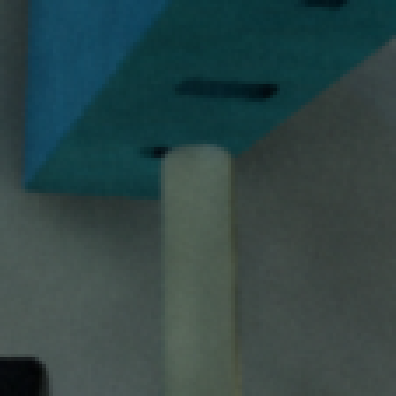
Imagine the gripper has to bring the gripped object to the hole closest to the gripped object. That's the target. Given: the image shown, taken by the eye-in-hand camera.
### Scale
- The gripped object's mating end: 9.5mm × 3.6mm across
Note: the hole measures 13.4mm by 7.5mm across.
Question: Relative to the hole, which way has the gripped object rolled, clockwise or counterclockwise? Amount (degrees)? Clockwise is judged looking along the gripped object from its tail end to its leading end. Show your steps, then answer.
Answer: Across its leading end, its midline runs from (162, 148) to (232, 145)
Matched to the hole, that would run from (163, 144) to (231, 149)
So it's rolled about 24° counterclockwise
=> Counterclockwise, 24°

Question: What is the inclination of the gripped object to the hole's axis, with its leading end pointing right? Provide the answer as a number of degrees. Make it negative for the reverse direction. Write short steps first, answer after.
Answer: Leading end at (197, 146)
20 mm back along its center line: (200, 308)
If it were straight, that would be at (199, 308)
The difference has a component of 0.9 px right
At about 8.3 px/mm, that's 0.9 / 8.3 = 0.1 mm
Its tail end leans asin(0.1 / 20) = 0° that way
=> 0

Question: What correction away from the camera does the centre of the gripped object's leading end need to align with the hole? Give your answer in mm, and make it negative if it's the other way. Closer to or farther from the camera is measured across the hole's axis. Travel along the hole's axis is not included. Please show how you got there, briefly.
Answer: Leading end at (197, 146), hole at (226, 89)
Gap along the axis ≈ 9.5 mm
Pushed straight in, it lands at (196, 74)
Its miss has a component of 15.2 px towards the camera
Scale that way ≈ 2.24 px/mm
Offset = 15.2 / 2.24 = 6.8 mm
=> 6.8

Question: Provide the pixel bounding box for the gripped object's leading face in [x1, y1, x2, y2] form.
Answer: [162, 142, 233, 151]

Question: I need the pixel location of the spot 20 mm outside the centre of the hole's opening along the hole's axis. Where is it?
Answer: (229, 240)

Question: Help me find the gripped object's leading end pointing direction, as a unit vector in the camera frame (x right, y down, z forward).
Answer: [0.01, -0.93, 0.37]

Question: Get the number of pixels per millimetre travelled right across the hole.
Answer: 7.5

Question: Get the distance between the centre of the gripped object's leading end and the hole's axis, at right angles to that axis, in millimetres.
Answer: 7.8 mm
